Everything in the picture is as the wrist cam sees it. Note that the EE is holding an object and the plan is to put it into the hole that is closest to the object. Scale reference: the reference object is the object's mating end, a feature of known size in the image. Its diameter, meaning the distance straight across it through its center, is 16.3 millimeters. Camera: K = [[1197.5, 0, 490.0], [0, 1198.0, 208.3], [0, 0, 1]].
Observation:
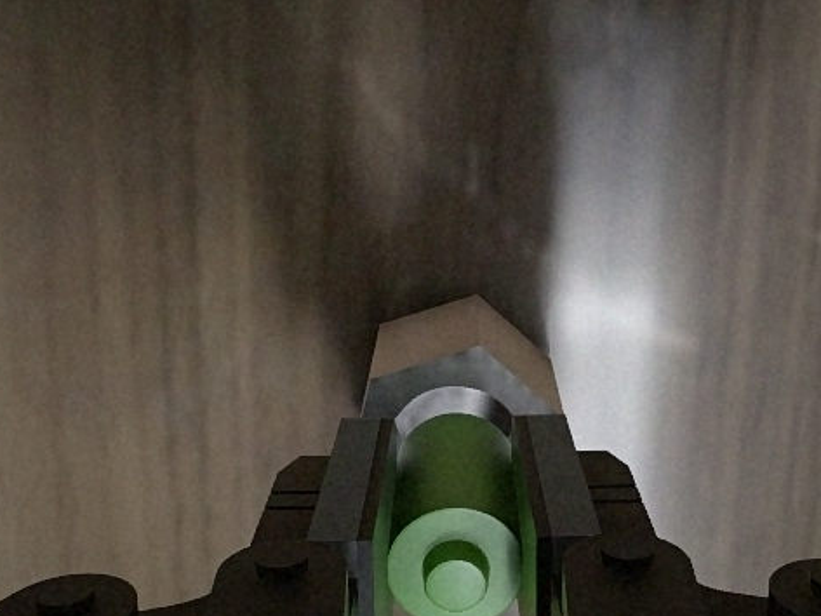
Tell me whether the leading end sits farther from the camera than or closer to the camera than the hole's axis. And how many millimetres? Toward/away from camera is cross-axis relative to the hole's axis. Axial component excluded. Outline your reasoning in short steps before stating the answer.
Leading end at (456, 465), hole at (455, 451)
Gap along the axis ≈ 3.9 mm
Pushed straight in, it lands at (456, 454)
Its miss has a component of 3.0 px farther from the camera
Scale that way ≈ 6.76 px/mm
Offset = 3.0 / 6.76 = 0.4 mm
=> 0.4 mm farther
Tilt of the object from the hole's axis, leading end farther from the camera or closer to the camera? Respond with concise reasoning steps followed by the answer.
Leading end at (456, 465)
20 mm back along its center line: (455, 547)
If it were straight, that would be at (455, 534)
The difference has a component of 13.3 px farther from the camera
At about 7.73 px/mm, that's 13.3 / 7.73 = 1.7 mm
Its rear end leans asin(1.7 / 20) = 5° that way, so its leading end points closer to the camera
=> closer
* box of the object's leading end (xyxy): [396, 411, 515, 518]
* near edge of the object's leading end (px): (456, 411)
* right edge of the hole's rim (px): (523, 450)
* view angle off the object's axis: 29°
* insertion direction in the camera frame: [-0.03, -0.20, 0.98]
